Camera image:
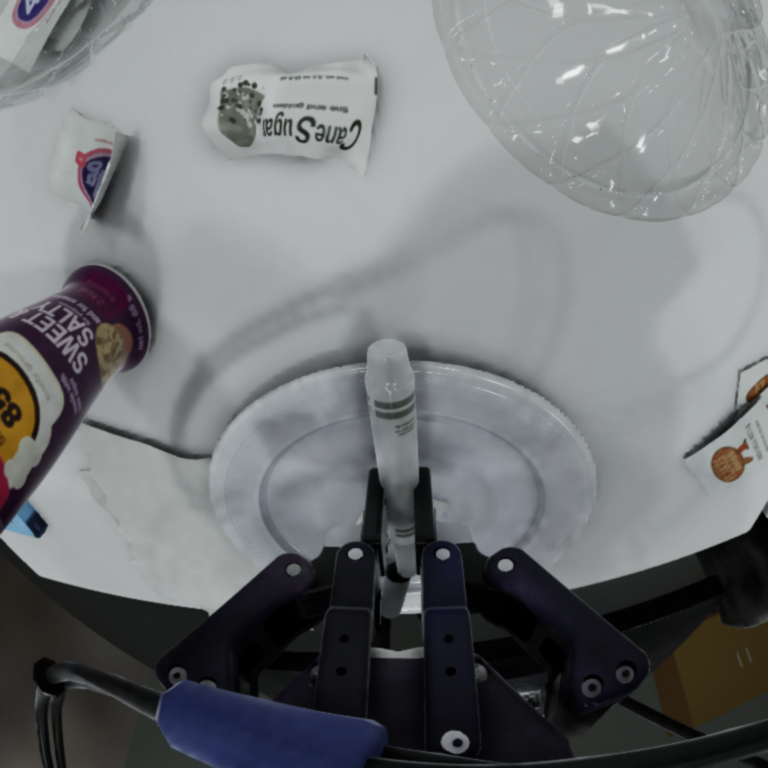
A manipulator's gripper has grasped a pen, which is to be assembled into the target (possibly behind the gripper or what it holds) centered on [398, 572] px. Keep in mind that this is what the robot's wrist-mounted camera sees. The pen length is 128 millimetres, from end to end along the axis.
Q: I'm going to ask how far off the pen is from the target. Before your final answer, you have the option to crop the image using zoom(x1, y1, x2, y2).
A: zoom(320, 500, 450, 630)
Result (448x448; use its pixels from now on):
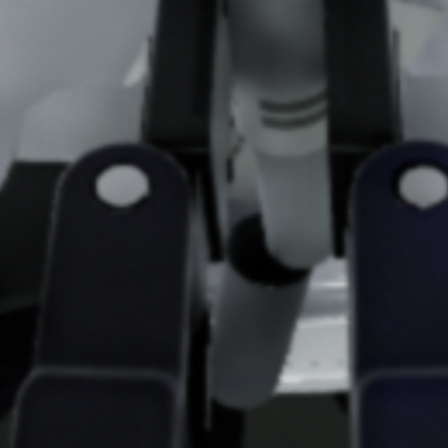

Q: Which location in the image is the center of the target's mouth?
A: (271, 249)

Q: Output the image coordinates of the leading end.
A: (302, 236)

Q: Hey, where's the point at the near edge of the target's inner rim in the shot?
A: (262, 285)

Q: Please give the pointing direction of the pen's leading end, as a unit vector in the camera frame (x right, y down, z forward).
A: [0.09, 0.80, 0.59]

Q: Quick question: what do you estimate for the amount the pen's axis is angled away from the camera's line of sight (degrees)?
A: 27.0 deg

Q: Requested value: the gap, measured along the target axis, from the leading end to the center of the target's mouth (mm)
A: 13.5 mm

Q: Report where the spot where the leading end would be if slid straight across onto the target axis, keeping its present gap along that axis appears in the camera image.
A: (282, 202)

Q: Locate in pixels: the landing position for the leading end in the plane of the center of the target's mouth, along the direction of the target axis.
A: (290, 282)

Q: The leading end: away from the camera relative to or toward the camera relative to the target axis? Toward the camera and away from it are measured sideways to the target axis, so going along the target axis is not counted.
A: Toward

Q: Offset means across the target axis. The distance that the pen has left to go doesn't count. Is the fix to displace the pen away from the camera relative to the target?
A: Yes

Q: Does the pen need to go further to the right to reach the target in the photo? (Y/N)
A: N

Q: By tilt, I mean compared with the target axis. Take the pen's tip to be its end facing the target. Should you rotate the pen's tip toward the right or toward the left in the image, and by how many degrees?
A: Toward the left, 8.9°

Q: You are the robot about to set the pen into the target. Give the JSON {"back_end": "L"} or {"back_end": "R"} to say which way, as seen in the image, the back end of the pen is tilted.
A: {"back_end": "L"}

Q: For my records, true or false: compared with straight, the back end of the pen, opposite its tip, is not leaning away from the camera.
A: True

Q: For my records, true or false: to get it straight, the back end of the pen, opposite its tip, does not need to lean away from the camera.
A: False
